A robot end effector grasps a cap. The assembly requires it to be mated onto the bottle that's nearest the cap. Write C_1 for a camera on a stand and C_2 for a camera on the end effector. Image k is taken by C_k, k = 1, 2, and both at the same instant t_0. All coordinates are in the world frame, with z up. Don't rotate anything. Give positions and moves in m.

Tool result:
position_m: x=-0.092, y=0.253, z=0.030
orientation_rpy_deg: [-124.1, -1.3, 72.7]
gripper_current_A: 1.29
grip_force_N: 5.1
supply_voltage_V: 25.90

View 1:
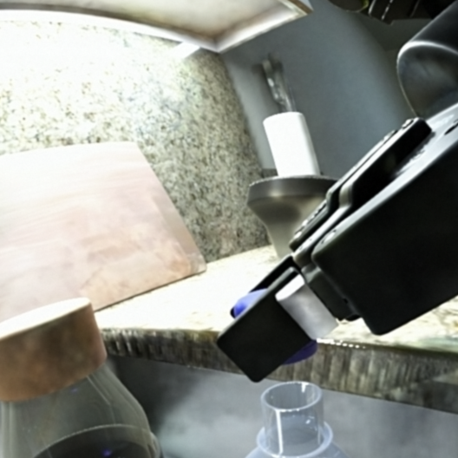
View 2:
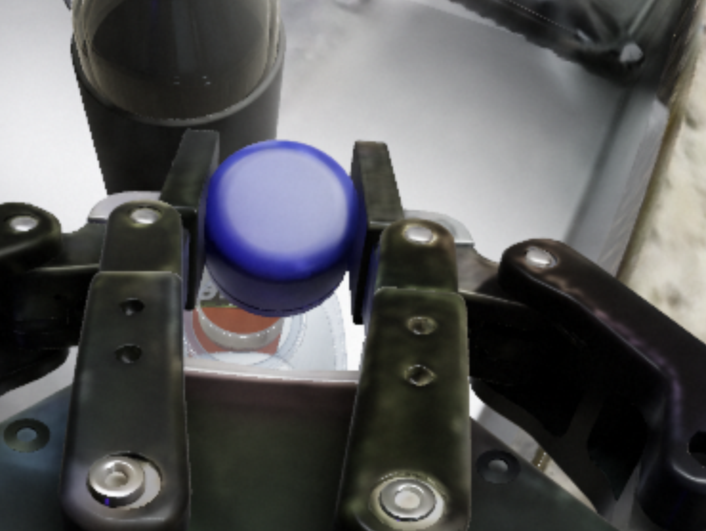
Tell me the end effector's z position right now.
0.030 m
